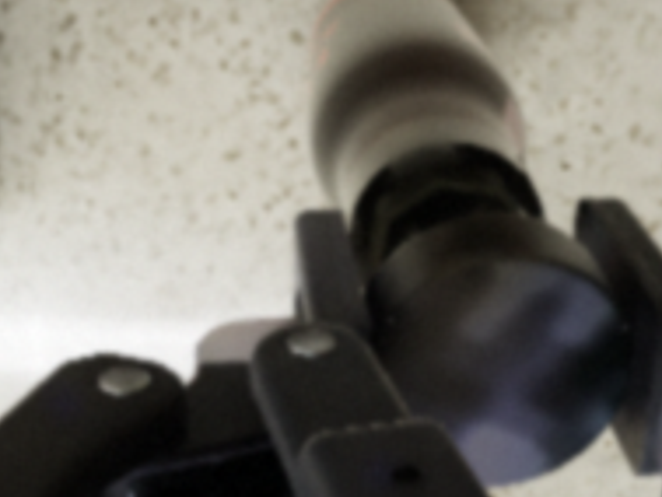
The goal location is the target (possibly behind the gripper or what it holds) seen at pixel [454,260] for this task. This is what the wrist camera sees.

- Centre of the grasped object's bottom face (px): (481, 327)
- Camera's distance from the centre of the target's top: 19.6 cm
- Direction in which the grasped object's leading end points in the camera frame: [-0.03, -0.40, 0.91]
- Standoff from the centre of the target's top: 40 mm
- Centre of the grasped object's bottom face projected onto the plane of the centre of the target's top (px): (448, 223)
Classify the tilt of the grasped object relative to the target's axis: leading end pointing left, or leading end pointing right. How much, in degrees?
1 deg left
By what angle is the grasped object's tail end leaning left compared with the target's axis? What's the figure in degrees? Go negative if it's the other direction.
-1
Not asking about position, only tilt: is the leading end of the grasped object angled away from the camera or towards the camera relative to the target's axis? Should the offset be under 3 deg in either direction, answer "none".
Towards
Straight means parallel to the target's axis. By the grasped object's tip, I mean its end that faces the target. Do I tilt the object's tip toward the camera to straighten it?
No.
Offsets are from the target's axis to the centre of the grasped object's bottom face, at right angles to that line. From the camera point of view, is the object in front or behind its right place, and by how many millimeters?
In front, 6 mm
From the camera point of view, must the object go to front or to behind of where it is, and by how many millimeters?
To behind, 6 mm
